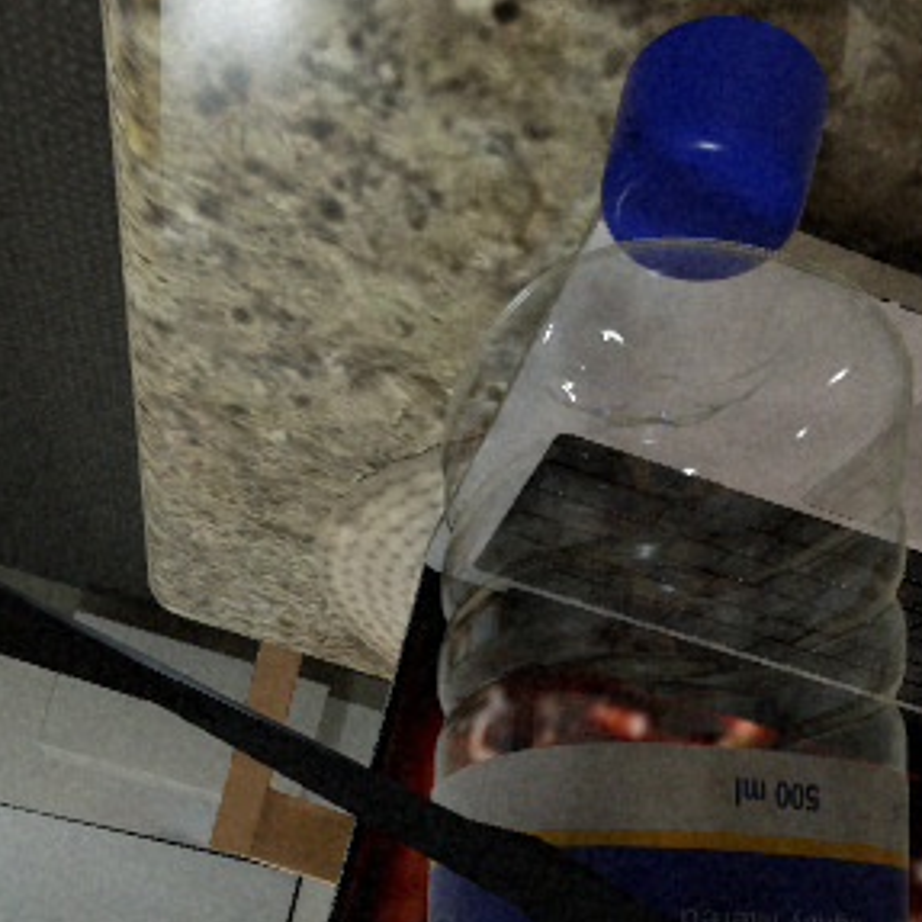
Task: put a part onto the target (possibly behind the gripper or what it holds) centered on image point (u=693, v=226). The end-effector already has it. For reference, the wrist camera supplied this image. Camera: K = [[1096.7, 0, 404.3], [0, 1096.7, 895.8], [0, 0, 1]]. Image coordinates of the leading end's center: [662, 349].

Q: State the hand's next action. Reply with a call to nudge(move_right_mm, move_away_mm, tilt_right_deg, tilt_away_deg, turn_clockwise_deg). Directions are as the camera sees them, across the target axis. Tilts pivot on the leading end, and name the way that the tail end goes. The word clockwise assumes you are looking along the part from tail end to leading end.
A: nudge(0.2, 3.0, -12, -2, 0)
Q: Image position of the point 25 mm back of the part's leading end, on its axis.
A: [659, 513]
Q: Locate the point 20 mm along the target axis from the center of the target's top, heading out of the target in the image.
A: [664, 347]
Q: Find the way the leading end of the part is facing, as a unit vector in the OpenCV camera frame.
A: [0.04, -1.00, 0.08]
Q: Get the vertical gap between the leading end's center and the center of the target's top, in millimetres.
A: 22.2
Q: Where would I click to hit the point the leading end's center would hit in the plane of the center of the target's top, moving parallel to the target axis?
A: [695, 212]
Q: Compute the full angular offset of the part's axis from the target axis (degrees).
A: 12
